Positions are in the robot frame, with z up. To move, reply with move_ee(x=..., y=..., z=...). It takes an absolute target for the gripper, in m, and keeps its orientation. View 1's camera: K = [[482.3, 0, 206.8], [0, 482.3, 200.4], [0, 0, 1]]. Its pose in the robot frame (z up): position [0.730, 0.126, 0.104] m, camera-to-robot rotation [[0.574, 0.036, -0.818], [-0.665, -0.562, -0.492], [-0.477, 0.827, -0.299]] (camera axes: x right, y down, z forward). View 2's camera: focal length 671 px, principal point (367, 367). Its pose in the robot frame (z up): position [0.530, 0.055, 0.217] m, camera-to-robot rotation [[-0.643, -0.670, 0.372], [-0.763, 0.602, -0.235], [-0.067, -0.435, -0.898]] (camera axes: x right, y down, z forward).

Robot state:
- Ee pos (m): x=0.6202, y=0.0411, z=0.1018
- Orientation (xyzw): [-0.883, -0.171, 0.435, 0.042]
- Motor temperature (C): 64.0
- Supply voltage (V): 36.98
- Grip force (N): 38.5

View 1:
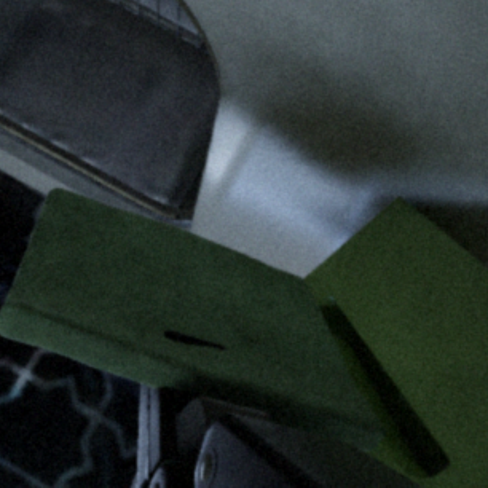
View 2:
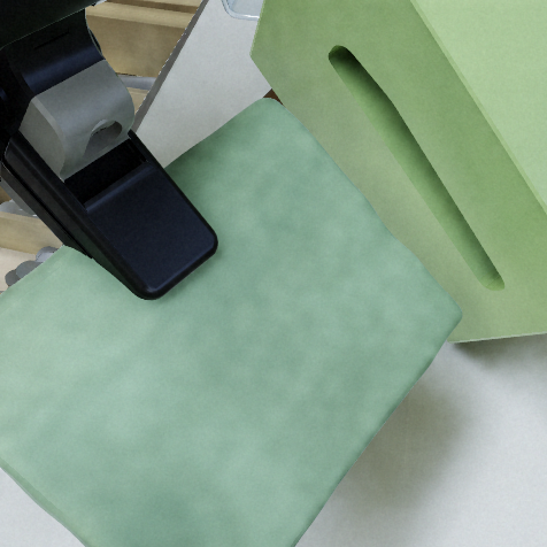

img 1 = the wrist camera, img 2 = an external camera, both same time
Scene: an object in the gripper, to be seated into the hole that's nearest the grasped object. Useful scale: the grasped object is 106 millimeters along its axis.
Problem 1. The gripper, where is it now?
x=0.6202, y=0.0411, z=0.1018
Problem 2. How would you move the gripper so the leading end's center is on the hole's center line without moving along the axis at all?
move_ee(x=0.6198, y=0.0411, z=0.1019)
